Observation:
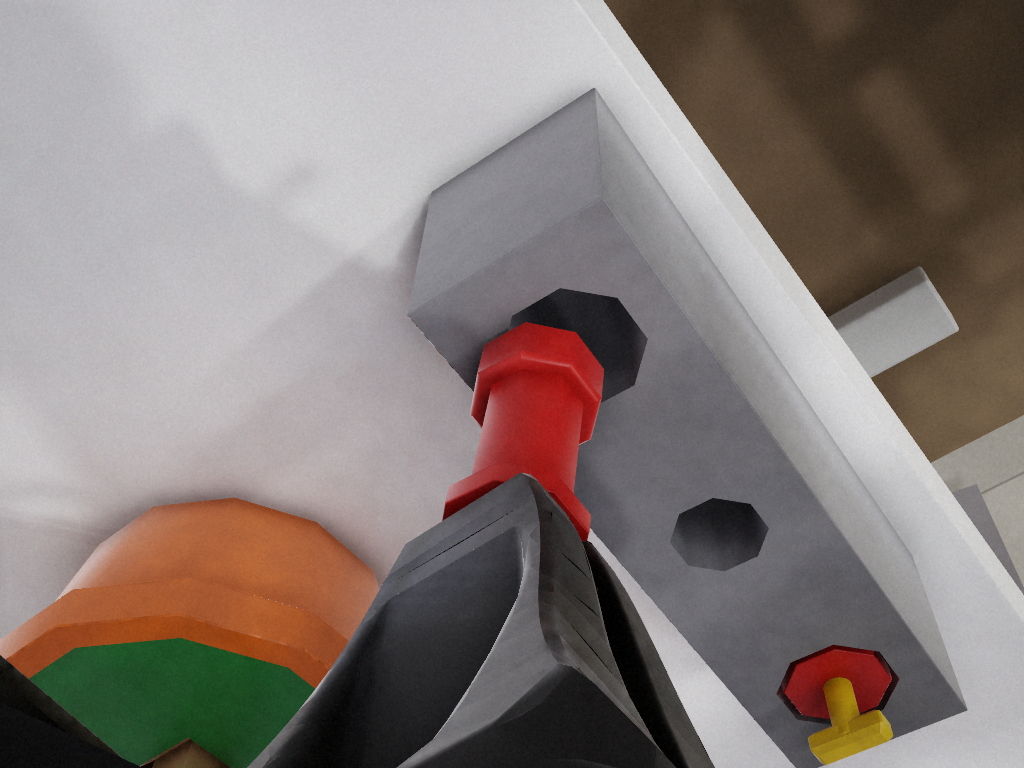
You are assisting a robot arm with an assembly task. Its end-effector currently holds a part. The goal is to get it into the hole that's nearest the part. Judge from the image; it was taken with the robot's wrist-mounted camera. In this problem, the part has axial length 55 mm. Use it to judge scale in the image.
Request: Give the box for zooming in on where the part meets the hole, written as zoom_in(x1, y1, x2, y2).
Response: zoom_in(380, 210, 700, 530)
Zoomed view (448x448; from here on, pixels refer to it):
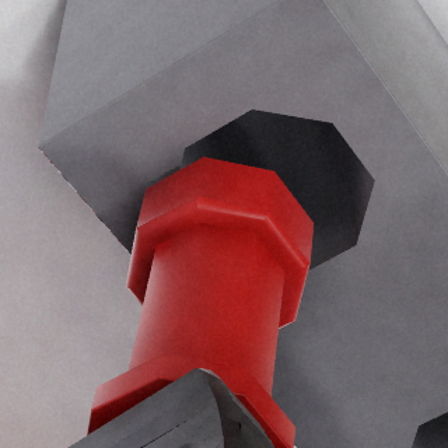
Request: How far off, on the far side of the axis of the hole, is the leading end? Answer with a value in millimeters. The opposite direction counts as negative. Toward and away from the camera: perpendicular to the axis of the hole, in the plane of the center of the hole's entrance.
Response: +3.5
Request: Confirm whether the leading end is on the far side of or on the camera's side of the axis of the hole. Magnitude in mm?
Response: Far side, 3.5 mm
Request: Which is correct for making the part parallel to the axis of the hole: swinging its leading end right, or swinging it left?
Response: Left
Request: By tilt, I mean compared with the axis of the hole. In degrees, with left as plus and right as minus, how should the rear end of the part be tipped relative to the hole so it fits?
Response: -5°
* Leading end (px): (224, 229)
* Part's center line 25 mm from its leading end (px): (201, 365)
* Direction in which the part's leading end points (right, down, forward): [0.11, -0.55, 0.83]
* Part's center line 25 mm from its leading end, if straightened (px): (221, 368)
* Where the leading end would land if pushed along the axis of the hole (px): (224, 223)
